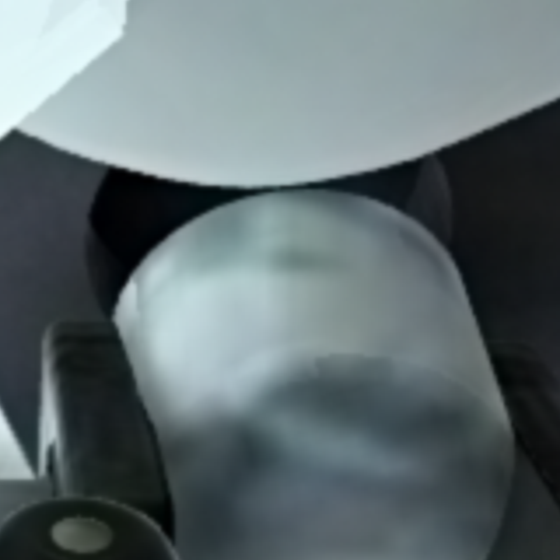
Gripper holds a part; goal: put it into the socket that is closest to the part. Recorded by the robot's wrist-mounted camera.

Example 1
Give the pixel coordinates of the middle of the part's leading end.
(286, 338)
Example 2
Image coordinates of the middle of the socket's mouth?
(266, 240)
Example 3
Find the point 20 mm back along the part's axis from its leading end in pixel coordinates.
(319, 493)
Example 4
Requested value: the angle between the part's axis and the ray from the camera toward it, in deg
39°
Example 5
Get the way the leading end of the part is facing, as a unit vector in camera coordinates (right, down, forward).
[0.02, -0.64, 0.77]
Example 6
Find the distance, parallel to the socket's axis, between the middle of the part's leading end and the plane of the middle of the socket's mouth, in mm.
12.5 mm
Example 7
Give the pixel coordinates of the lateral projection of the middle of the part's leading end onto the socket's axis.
(284, 320)
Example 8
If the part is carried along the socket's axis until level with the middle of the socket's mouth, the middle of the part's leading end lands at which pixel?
(268, 257)
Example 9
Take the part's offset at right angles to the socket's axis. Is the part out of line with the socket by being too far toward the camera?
No
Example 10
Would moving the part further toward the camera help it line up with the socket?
Yes
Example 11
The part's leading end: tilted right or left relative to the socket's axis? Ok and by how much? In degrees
0°
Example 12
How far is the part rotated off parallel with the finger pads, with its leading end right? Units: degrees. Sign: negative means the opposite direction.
-1
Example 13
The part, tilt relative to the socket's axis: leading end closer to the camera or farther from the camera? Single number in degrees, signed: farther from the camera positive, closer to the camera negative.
-1
